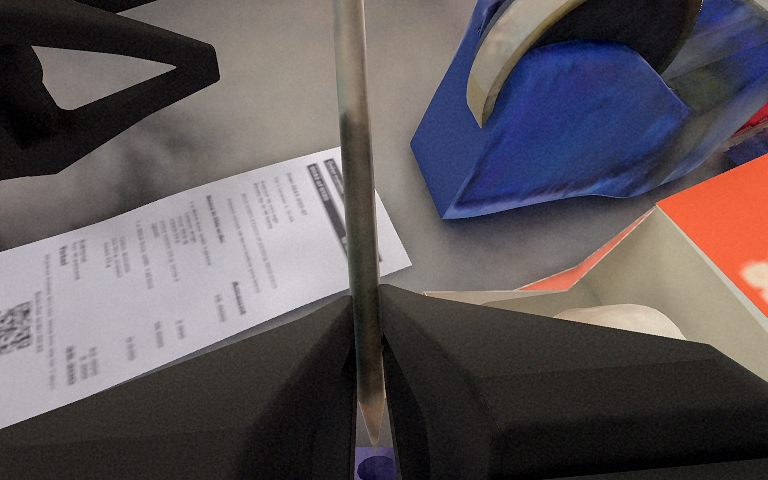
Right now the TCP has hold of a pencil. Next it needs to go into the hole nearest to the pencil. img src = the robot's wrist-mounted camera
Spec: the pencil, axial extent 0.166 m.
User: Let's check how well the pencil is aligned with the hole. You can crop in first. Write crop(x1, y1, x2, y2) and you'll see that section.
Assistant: crop(310, 340, 450, 480)
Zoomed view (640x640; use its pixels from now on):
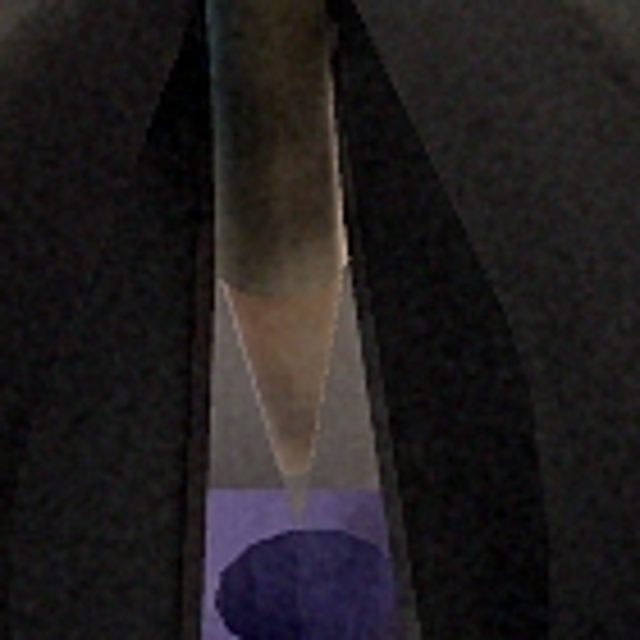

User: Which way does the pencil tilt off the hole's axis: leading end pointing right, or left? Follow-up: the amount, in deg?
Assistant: 0 degrees

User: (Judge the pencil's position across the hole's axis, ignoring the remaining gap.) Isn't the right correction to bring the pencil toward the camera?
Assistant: Yes

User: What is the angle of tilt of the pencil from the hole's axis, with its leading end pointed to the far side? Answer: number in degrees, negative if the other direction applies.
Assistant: -1

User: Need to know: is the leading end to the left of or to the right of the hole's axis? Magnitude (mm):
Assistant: 0 mm

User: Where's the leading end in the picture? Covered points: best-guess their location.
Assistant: (299, 531)

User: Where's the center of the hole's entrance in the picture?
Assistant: (306, 588)

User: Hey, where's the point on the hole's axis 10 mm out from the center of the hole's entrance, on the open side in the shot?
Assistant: (294, 419)

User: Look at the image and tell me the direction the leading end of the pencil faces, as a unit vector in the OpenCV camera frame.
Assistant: [0.06, 1.00, 0.03]

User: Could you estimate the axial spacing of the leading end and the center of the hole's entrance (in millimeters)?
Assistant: 1 mm

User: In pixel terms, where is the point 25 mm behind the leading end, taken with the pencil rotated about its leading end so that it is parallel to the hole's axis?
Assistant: (271, 119)

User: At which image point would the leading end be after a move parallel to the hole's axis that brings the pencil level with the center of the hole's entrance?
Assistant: (300, 549)
